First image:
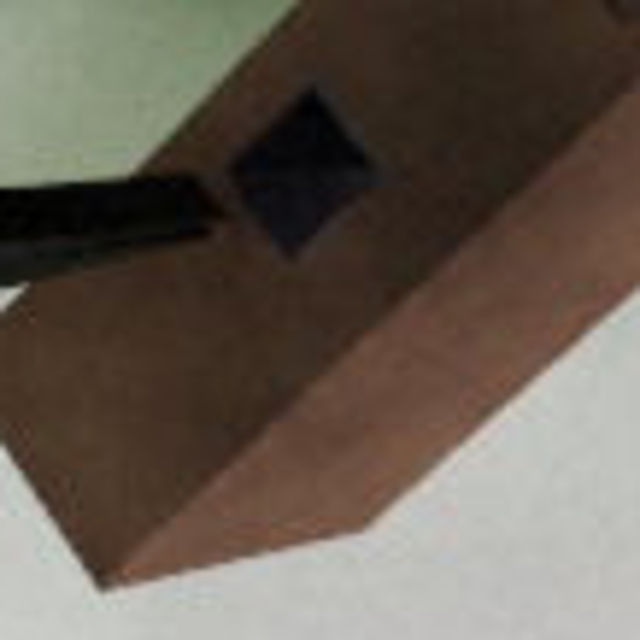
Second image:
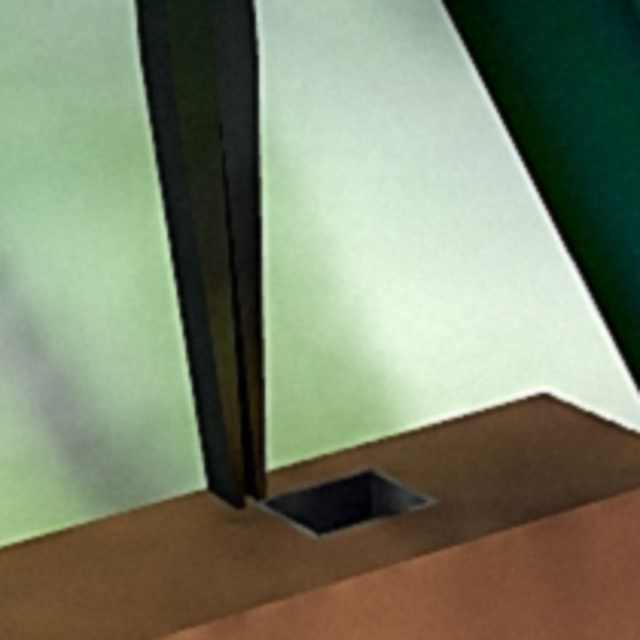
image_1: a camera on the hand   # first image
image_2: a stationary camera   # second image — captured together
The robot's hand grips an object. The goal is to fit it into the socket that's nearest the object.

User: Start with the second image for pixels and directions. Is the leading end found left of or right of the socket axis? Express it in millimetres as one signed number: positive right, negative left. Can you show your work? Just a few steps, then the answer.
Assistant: Leading end at (237, 495), socket at (344, 502)
Gap along the axis ≈ 1.7 mm
Pushed straight in, it lands at (238, 514)
Its miss has a component of 106.7 px left
Scale that way ≈ 12.23 px/mm
Offset = 106.7 / 12.23 = 8.7 mm
=> -8.7
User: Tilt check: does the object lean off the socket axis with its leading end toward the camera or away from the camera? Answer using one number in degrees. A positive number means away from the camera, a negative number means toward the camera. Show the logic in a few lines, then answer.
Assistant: If it were straight, the object would be seen about 68° from end-on
It's seen about 65° from end-on
Its tail end leans 68 - 65 = 3° toward the camera, so its leading end points away from the camera
=> 3
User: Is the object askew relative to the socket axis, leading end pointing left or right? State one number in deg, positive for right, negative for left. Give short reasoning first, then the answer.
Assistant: Leading end at (237, 495)
30 mm back along its center line: (206, 140)
If it were straight, that would be at (205, 133)
The difference has a component of 1.4 px right
At about 13.08 px/mm, that's 1.4 / 13.08 = 0.1 mm
Its tail end leans asin(0.1 / 30) = 0° that way
=> 0
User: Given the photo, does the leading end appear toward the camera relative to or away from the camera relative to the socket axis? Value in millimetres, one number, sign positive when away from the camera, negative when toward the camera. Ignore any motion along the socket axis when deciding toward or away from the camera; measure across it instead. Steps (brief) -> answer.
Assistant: The second image: leading end at (237, 495), socket at (344, 502)
The first image: leading end at (200, 205), socket at (300, 173)
Let g be the gap along the axis, d the offset away from the second image's camera, and s the offset to the right in the second image
s ≈ -8.7 mm
In the second image it looks 1.2 mm out along the axis: 0.93 g + 0.37 d + 0.01 s = 1.2
In the first image it looks 2.2 mm across the axis (down is positive): -0.99 d - 0.16 s = 2.2
Solving: g = 1.7 mm, d = -0.8 mm
=> -0.8
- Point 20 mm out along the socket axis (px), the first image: (158, 179)
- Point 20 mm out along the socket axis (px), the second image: (328, 267)
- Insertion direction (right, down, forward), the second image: [0.06, 0.91, 0.41]
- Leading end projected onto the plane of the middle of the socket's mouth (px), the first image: (211, 204)
